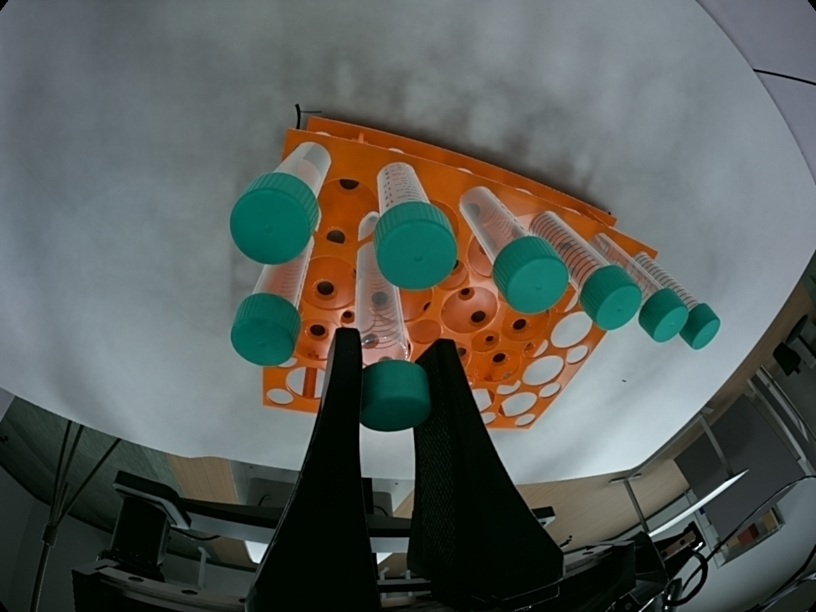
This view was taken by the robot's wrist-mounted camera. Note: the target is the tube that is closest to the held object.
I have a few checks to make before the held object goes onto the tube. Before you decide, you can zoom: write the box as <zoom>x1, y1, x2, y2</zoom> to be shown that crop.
<zoom>320, 300, 470, 450</zoom>
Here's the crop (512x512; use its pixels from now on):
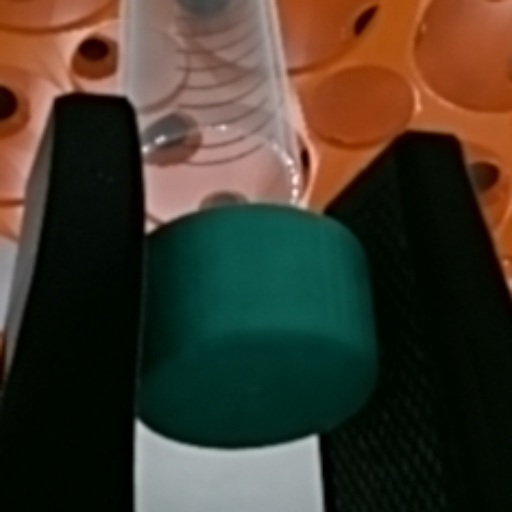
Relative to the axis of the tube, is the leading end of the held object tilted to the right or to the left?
left
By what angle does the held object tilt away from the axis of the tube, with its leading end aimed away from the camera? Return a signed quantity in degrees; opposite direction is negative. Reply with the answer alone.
-6
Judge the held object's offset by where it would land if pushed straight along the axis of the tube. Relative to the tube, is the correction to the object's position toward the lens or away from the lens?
Toward the lens
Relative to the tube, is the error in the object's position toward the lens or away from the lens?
Away from the lens
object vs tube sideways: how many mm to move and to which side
2.0 mm, left
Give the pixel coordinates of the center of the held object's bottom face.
(239, 280)
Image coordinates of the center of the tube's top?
(209, 192)
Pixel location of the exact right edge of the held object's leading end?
(366, 266)
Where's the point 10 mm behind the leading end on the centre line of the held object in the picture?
(252, 383)
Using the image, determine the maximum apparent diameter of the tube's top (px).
187 px
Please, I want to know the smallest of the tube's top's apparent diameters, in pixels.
132 px
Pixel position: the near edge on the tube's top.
(203, 122)
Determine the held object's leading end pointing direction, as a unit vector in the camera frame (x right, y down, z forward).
[-0.13, -0.67, 0.73]
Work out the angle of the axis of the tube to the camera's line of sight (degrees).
45 degrees
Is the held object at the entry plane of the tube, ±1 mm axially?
no
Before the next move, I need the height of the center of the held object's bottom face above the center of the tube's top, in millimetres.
9.1 mm
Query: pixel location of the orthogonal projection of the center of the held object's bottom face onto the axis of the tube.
(214, 270)
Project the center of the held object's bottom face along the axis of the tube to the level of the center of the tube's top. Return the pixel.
(232, 202)
